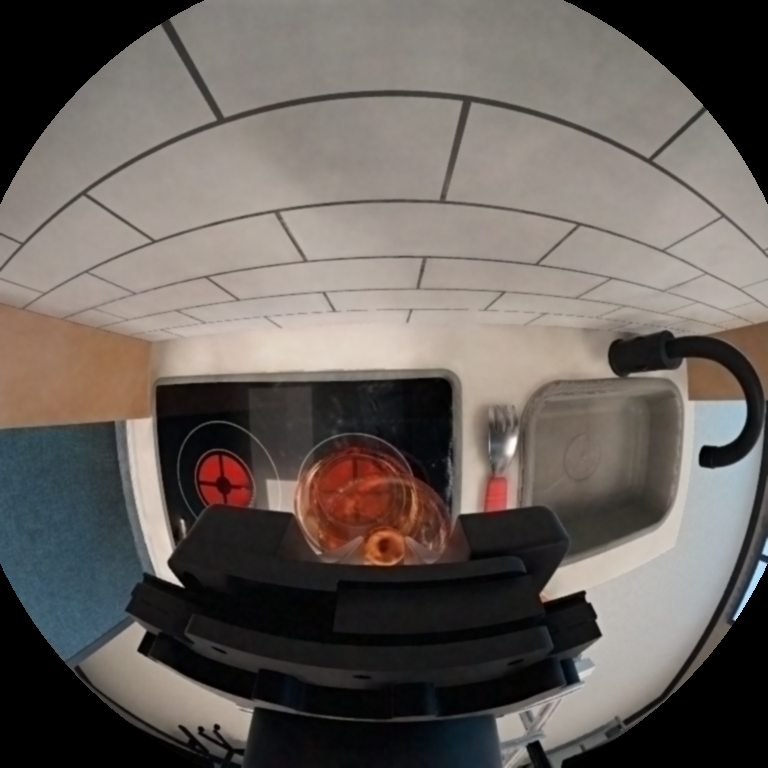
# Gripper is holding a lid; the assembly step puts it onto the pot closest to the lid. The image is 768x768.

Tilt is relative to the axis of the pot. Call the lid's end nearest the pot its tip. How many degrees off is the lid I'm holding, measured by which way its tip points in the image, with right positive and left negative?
2°
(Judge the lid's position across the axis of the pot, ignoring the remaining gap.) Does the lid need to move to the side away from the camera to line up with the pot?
No
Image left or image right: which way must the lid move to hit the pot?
Image left
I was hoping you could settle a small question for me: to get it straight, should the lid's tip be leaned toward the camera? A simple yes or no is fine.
Yes
